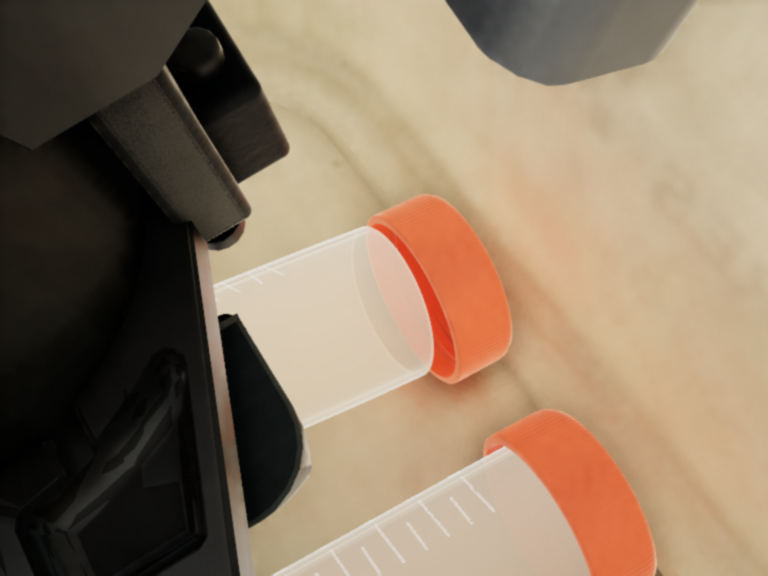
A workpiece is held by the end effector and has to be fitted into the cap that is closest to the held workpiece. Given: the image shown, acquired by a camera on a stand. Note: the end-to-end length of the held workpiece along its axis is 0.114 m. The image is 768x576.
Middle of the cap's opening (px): (410, 301)
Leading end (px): (390, 302)
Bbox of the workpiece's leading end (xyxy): [350, 226, 433, 376]
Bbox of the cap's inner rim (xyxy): [368, 224, 455, 378]
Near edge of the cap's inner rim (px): (434, 289)
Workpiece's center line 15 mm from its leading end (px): (319, 331)
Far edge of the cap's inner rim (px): (390, 310)
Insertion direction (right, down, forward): [0.87, -0.42, 0.27]
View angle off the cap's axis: 73.7°
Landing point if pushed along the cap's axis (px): (409, 292)
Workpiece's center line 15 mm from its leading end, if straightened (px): (319, 337)
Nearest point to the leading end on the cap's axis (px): (391, 310)
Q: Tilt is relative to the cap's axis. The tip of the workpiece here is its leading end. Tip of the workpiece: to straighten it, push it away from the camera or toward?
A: Toward
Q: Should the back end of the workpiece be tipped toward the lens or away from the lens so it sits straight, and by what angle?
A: Away from the lens, 6.5°
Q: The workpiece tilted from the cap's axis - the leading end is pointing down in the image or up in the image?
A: Down
